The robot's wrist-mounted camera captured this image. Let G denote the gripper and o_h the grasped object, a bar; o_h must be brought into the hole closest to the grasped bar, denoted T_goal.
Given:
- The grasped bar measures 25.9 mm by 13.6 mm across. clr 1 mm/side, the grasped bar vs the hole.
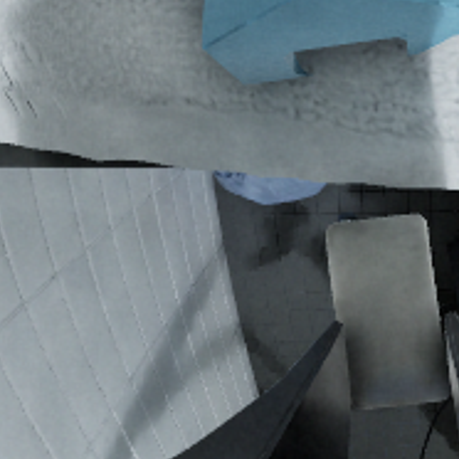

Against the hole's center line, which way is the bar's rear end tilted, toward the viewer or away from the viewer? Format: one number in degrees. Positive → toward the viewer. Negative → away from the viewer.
3
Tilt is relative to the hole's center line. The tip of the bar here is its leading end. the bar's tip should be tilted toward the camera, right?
yes
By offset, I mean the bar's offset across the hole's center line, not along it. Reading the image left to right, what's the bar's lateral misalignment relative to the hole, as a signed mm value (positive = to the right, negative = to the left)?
+3.2 mm
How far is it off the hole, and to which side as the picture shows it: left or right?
3.2 mm to the right
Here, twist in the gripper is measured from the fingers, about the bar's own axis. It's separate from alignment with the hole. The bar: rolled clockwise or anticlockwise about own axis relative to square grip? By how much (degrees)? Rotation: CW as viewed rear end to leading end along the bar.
0°
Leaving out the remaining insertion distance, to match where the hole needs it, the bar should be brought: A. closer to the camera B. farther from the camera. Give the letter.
A
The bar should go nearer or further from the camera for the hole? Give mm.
Nearer, 21.5 mm.
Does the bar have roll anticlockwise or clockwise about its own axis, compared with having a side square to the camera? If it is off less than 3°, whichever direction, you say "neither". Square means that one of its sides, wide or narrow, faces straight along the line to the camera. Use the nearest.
anticlockwise
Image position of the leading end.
x=375, y=219
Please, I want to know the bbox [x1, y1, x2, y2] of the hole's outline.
[279, 36, 409, 76]
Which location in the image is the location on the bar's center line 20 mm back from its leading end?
x=386, y=296
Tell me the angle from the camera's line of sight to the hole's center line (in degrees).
68
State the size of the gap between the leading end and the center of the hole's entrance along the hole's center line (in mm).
35.9
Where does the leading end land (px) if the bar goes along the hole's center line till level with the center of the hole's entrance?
x=362, y=86
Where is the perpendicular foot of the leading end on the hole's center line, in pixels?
x=361, y=214
